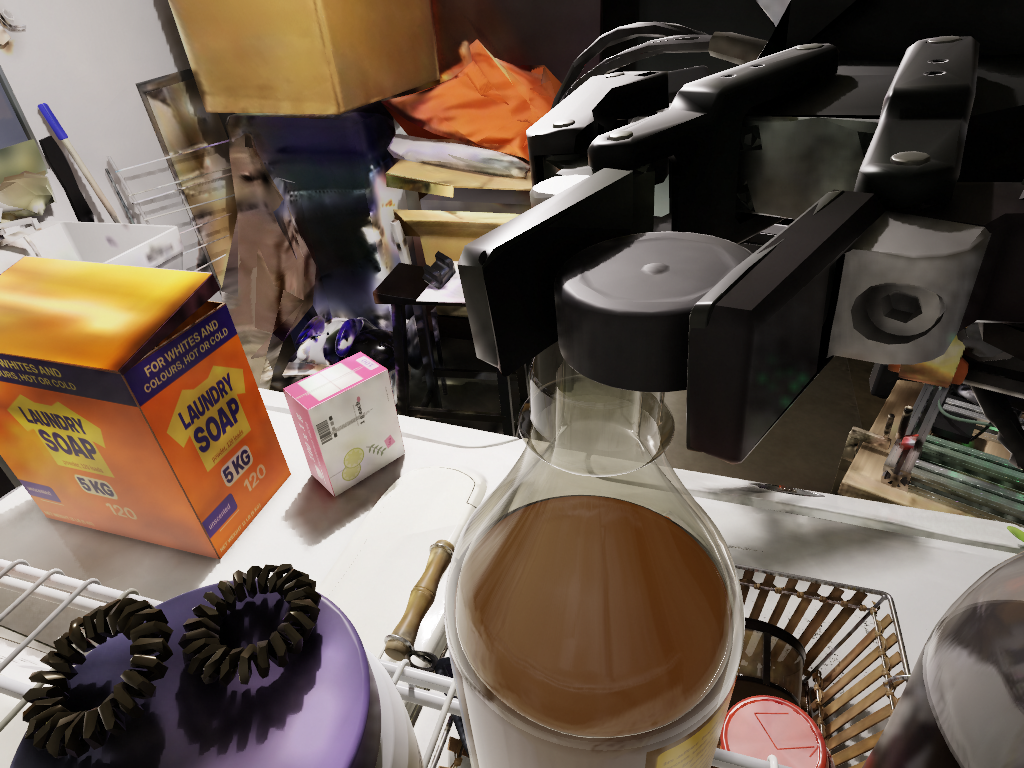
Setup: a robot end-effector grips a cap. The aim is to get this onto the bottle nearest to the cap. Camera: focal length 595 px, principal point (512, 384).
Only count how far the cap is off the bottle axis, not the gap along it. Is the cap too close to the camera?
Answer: Yes.
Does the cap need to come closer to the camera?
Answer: No.
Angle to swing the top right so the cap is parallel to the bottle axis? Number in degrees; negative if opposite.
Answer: +4
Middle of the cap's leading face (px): (655, 336)
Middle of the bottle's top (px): (596, 364)
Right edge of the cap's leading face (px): (759, 333)
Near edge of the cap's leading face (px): (657, 393)
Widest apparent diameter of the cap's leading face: 200 px
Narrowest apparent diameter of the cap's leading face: 102 px
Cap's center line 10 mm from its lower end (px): (655, 277)
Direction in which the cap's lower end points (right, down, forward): [0.14, 0.82, 0.56]
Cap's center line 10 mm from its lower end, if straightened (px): (660, 276)
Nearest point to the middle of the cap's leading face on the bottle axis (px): (597, 313)
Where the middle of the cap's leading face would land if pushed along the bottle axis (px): (650, 390)
